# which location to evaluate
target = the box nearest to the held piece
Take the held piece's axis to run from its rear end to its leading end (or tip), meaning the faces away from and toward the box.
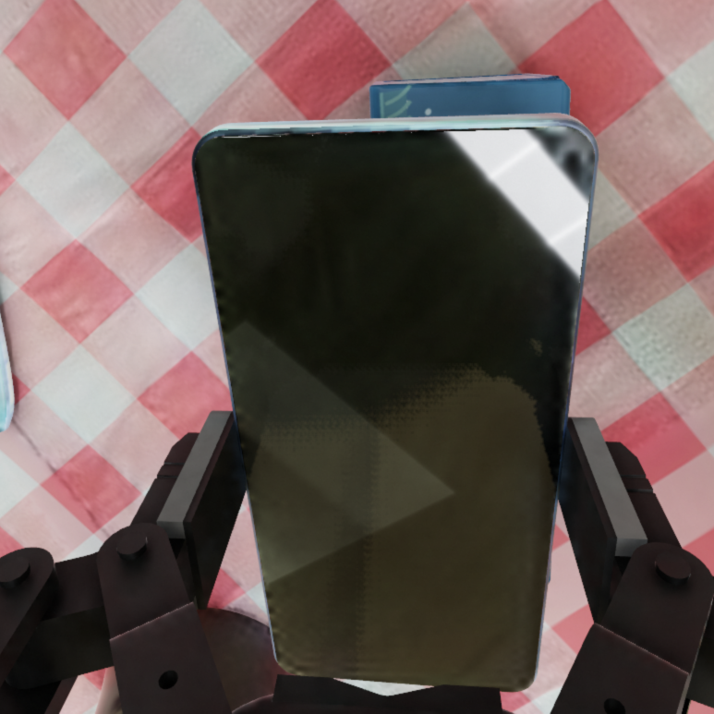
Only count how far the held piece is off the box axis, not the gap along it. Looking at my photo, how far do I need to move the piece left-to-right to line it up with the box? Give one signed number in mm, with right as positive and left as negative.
+21.3 mm
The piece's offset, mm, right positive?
-21.3 mm
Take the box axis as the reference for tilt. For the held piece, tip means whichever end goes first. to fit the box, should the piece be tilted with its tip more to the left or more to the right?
left
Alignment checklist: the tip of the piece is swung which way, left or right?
right
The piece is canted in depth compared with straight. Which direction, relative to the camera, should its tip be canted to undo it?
Away from the camera
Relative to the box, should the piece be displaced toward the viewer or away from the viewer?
Toward the viewer
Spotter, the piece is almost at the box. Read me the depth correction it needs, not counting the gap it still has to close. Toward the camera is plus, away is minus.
+2.2 mm
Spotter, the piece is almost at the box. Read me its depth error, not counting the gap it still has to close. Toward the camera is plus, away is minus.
-2.2 mm
